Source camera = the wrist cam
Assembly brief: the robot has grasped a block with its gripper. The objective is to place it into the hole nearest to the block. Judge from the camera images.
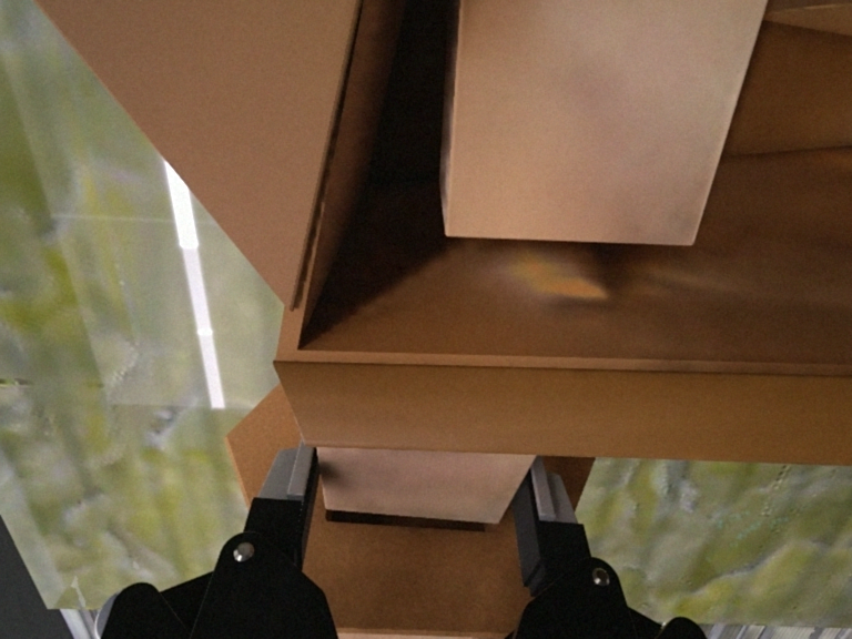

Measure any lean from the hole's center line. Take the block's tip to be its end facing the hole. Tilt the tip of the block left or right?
Right

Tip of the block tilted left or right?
Left

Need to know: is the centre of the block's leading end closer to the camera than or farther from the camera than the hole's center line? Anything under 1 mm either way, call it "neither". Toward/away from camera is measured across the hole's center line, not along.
neither

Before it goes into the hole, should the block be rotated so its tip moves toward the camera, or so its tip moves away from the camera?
It should be rotated so its tip moves toward the camera.

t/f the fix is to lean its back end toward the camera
false

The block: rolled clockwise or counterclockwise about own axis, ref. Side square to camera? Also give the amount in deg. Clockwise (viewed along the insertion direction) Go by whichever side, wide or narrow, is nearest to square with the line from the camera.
8.6 deg counterclockwise

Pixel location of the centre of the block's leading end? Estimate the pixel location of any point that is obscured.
[415, 436]

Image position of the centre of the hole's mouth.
[414, 447]

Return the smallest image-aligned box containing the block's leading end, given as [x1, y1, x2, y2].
[324, 362, 498, 524]

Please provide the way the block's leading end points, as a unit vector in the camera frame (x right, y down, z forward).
[-0.11, 0.63, 0.77]

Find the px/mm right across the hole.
2.7

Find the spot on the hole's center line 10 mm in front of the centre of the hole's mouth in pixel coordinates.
[416, 433]

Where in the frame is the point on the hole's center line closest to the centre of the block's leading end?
[415, 435]

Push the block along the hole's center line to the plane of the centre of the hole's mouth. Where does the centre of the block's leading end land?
[414, 447]
